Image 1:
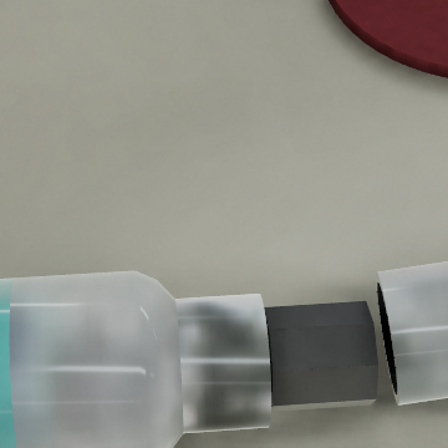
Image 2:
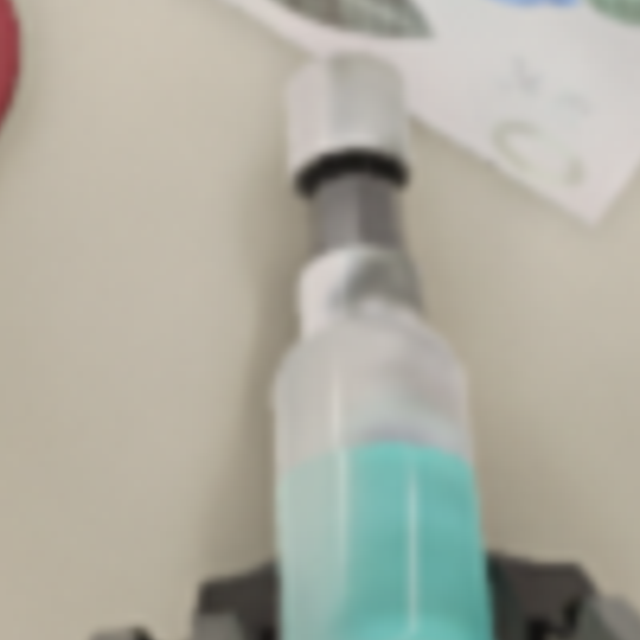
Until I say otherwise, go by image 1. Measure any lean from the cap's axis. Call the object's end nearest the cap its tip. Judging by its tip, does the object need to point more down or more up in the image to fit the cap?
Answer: up

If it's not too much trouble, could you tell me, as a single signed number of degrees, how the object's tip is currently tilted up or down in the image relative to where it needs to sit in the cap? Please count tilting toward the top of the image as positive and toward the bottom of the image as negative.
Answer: -5°

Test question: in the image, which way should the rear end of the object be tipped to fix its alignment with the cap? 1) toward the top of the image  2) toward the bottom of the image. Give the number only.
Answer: 2

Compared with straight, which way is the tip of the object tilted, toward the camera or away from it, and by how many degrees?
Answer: Away from the camera, 7°

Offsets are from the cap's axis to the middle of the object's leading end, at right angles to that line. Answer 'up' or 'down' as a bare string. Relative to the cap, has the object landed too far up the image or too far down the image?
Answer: down

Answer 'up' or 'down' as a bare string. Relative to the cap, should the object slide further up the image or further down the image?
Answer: up

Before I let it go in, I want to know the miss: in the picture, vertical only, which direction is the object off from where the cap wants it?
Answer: Down
